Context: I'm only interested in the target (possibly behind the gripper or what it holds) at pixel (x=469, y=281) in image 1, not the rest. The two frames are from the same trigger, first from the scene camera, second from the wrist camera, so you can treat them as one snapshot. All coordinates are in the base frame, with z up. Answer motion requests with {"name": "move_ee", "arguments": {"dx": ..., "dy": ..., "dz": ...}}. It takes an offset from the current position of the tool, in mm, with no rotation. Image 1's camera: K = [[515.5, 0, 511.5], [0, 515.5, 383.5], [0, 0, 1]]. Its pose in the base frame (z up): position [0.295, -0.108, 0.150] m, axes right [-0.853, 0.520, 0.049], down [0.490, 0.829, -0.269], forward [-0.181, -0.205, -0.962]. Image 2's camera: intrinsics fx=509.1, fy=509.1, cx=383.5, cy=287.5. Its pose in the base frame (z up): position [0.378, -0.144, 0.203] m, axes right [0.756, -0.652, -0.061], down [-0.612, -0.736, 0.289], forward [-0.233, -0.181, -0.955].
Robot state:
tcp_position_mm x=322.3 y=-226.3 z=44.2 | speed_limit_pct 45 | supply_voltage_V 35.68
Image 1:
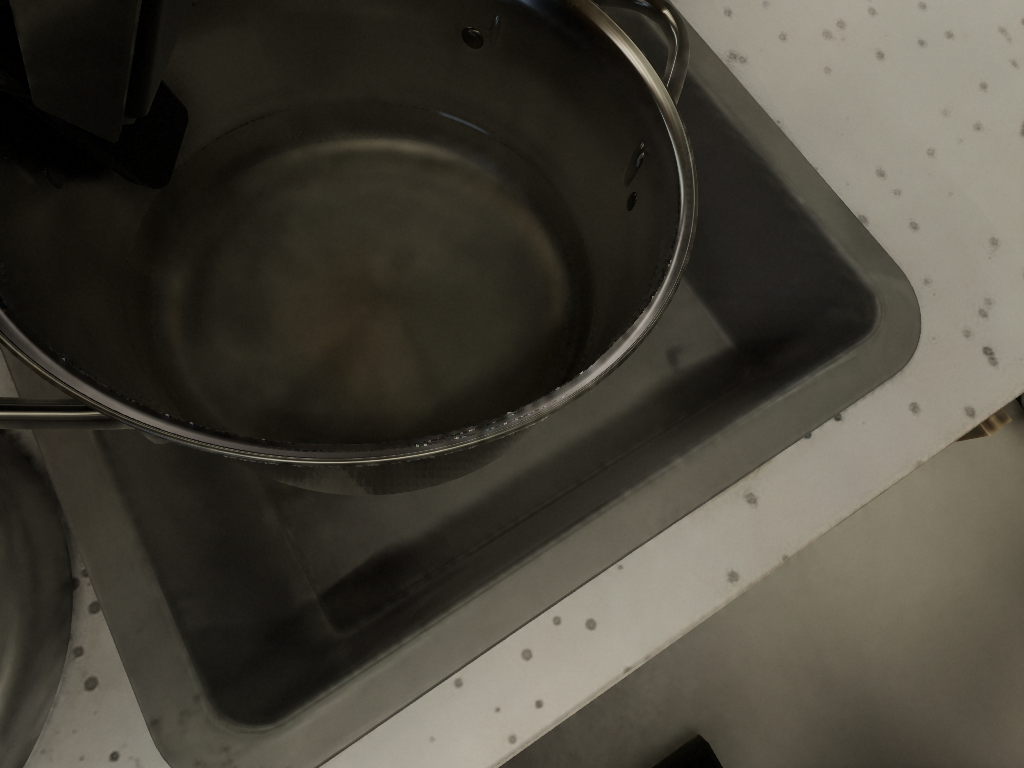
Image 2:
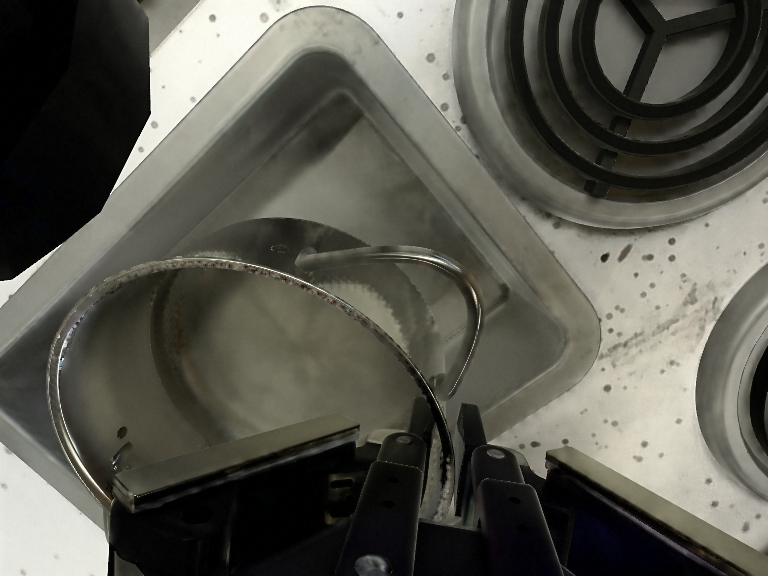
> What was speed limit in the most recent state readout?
45%
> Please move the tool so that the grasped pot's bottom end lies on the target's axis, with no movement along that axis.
{"name": "move_ee", "arguments": {"dx": -26.1, "dy": 4.5, "dz": 0.0}}
